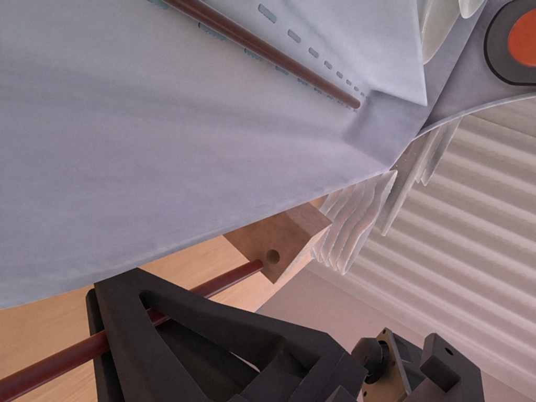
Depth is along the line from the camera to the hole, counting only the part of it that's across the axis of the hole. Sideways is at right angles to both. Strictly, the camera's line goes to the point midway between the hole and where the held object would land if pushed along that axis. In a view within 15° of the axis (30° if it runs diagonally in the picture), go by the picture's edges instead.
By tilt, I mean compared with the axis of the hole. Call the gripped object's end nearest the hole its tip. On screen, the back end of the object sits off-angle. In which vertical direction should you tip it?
Down
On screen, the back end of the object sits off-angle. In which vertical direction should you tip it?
Down
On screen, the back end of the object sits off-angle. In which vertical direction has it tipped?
Up
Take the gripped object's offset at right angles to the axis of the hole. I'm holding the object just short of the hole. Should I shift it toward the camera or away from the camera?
I should shift it toward the camera.
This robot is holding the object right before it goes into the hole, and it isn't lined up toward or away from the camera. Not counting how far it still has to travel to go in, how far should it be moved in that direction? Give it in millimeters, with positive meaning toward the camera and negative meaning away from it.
+8.9 mm
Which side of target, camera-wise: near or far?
Far.
